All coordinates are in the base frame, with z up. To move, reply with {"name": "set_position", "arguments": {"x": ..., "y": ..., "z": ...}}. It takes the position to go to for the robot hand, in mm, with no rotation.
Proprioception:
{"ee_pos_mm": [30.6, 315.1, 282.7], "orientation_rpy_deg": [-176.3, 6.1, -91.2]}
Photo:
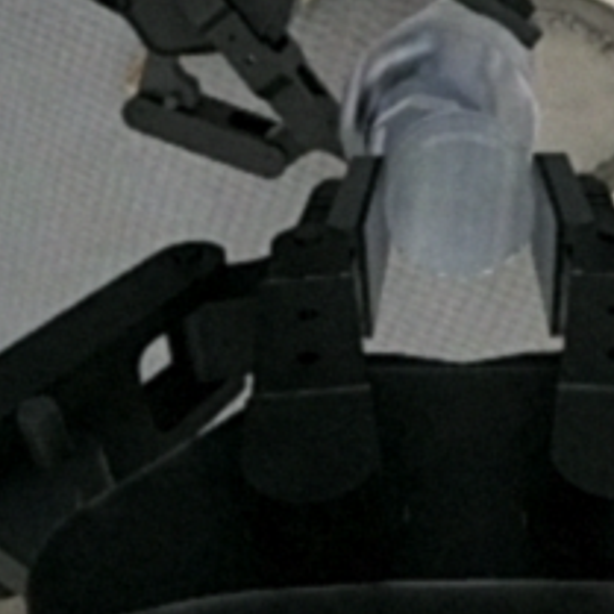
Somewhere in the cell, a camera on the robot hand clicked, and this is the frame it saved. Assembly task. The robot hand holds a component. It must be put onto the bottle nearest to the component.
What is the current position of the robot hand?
[30.6, 315.1, 282.7]
